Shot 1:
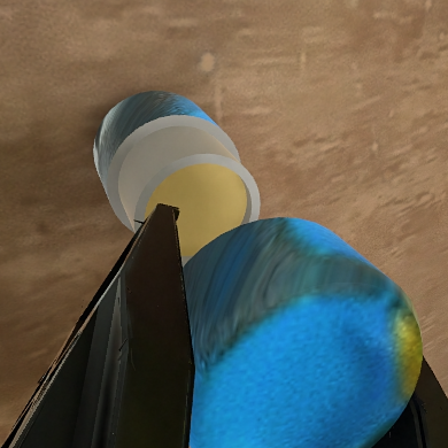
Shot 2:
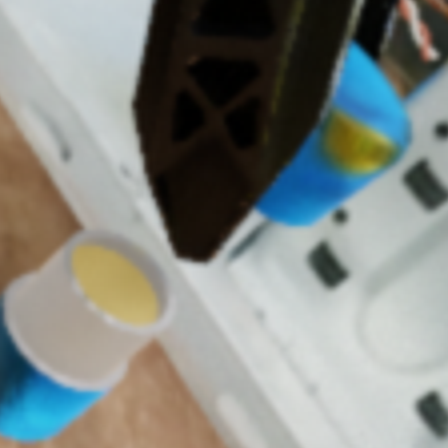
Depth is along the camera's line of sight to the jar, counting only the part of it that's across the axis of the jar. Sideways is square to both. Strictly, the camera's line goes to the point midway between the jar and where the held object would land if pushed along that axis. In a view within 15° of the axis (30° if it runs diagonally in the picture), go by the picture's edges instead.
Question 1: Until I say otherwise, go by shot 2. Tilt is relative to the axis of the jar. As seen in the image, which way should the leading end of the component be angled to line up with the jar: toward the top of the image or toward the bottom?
bottom
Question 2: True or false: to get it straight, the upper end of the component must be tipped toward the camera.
True
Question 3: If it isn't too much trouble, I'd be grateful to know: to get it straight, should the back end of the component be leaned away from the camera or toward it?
Toward
